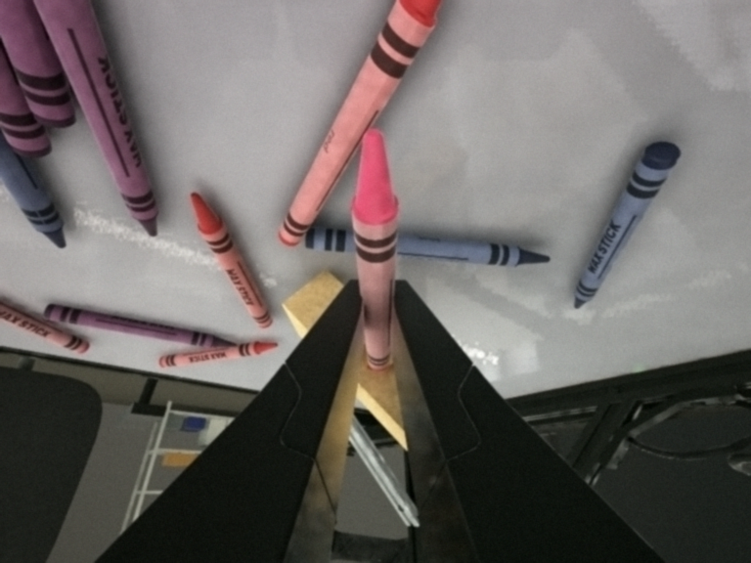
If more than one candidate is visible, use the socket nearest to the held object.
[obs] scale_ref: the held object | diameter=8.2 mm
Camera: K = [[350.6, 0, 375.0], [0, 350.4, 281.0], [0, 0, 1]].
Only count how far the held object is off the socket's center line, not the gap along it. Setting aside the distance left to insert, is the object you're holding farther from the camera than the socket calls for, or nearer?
Nearer
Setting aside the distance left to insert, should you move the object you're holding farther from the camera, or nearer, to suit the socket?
Farther
